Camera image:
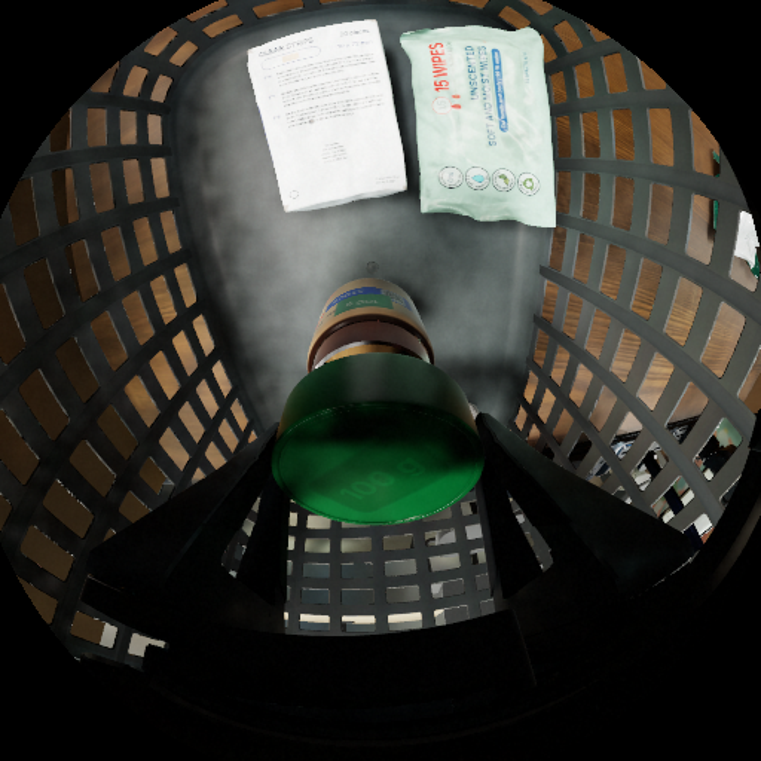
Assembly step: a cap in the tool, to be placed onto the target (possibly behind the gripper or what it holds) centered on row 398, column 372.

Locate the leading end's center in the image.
[377, 433]
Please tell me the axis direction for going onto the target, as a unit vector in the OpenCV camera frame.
[-0.05, -0.60, 0.80]
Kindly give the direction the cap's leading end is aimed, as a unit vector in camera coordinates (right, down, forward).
[-0.03, -0.60, 0.80]
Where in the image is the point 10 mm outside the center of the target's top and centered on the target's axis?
[372, 413]
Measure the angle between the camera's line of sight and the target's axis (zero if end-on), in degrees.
40 degrees
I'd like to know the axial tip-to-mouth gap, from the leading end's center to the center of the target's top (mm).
29.7 mm
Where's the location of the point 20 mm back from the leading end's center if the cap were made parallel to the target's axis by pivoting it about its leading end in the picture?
[379, 481]
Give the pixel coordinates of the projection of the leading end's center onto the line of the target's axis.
[374, 449]
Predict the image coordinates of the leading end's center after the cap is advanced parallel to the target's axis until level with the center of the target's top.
[374, 383]
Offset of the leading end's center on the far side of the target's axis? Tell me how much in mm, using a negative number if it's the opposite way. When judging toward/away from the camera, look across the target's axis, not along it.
-8.5
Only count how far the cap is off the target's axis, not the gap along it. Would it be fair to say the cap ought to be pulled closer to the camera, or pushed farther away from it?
pushed
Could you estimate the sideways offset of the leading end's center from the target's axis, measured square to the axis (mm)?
8.5 mm
